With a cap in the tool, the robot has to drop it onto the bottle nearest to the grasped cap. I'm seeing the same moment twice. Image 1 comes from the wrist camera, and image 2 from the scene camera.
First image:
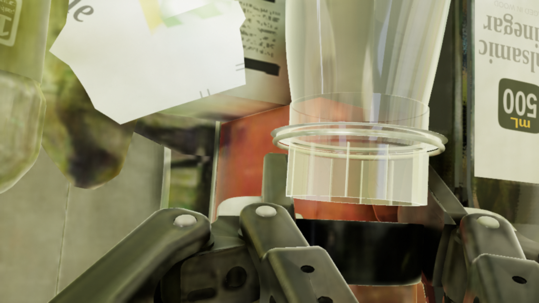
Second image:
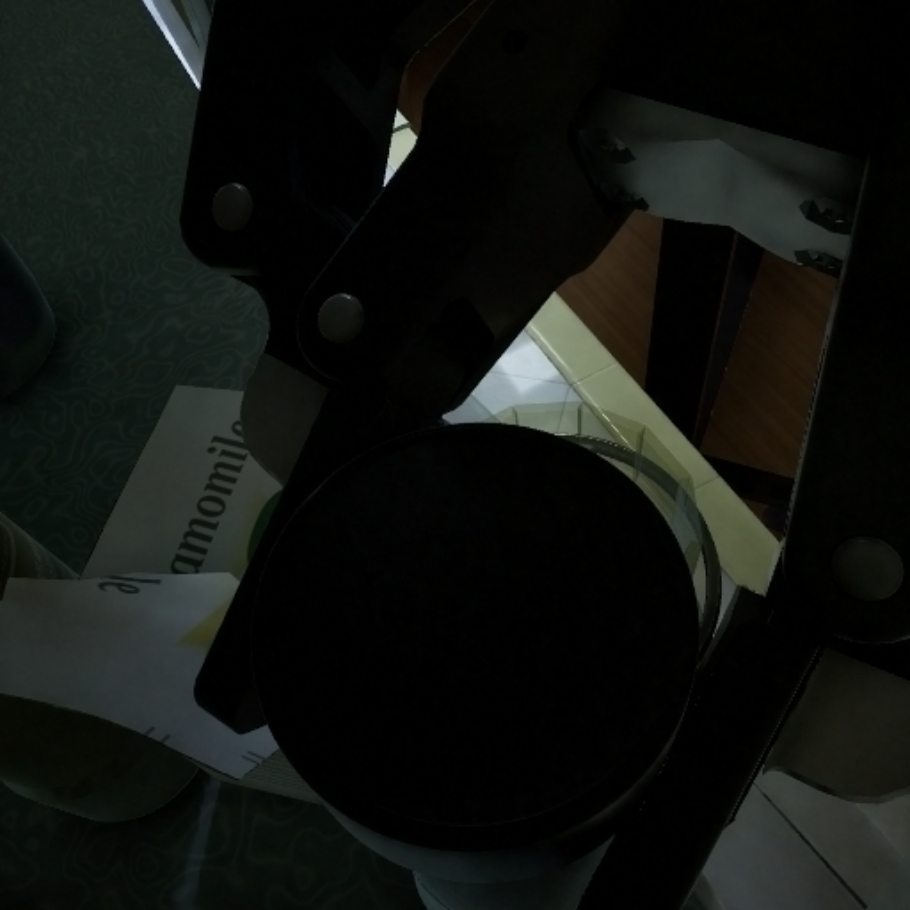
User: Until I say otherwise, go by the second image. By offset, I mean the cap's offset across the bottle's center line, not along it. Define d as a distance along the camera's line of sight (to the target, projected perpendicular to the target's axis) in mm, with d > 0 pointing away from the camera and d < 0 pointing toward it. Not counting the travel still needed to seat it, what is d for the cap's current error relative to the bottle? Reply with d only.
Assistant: -18.8
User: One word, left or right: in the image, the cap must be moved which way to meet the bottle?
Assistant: right
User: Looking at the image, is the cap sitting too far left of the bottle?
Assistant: Yes
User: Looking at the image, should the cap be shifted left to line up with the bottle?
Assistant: No
